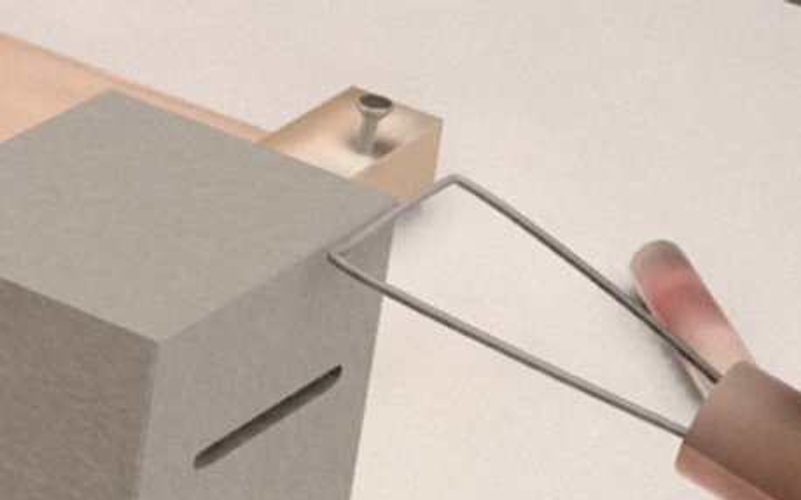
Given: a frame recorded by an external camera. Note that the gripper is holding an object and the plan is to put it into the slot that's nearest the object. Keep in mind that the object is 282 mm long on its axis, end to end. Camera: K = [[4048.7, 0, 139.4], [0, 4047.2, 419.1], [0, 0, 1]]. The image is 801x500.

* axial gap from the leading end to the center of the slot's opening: 1 mm

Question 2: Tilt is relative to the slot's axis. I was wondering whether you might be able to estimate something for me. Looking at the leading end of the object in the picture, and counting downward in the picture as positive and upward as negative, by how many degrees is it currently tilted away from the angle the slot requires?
-9°

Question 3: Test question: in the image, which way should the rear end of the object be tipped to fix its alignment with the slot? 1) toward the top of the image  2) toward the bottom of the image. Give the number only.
1
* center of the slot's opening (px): (269, 418)

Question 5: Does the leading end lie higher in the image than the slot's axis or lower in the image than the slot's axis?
higher

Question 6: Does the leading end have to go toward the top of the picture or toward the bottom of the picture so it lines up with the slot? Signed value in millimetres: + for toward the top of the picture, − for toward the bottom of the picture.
-31
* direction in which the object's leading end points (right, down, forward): [-0.81, -0.51, 0.31]
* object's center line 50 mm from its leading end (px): (701, 401)

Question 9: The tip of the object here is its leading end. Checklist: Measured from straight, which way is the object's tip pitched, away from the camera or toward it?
The tip is pitched 8° toward the camera.

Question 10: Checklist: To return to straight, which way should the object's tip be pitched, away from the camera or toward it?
The tip should be pitched 8° away from the camera.

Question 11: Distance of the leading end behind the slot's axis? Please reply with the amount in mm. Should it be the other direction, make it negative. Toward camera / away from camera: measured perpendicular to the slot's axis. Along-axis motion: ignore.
+7
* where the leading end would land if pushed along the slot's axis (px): (374, 209)
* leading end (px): (383, 212)
